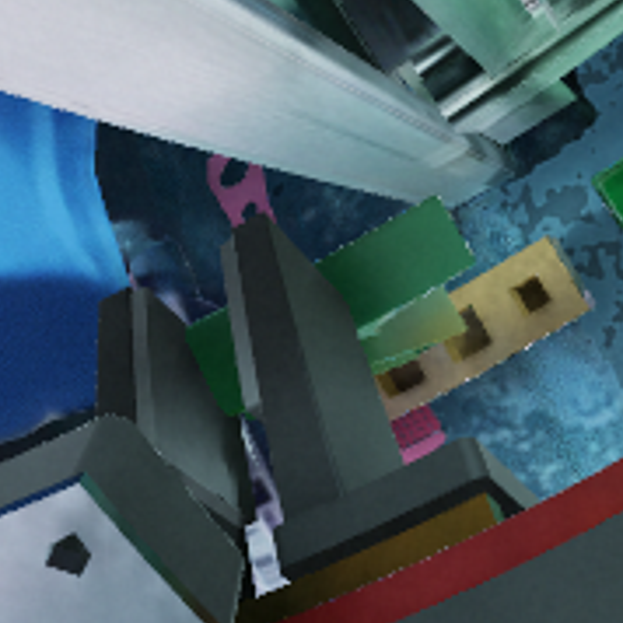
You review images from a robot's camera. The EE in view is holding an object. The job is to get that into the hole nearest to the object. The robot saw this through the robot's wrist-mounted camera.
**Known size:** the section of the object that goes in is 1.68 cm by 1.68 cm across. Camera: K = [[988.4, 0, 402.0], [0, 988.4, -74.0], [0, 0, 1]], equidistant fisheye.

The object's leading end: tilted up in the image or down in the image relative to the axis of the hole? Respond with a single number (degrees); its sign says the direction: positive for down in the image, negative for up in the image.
+1
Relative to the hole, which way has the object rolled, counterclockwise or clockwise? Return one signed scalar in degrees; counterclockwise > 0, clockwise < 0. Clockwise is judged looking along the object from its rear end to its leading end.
0
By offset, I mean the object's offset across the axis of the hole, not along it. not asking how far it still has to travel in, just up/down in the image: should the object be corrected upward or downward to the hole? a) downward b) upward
a
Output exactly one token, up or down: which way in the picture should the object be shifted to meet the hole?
down
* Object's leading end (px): (435, 317)
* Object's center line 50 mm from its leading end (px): (408, 322)
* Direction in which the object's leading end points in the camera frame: [0.20, 0.34, 0.92]
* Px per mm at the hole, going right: 2.6
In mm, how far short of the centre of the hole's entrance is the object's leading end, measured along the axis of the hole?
Unclear from nearly end-on: roughly 4 to 43 mm. A side view would help.
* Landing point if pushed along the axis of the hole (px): (450, 314)
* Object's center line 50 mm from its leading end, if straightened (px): (394, 324)
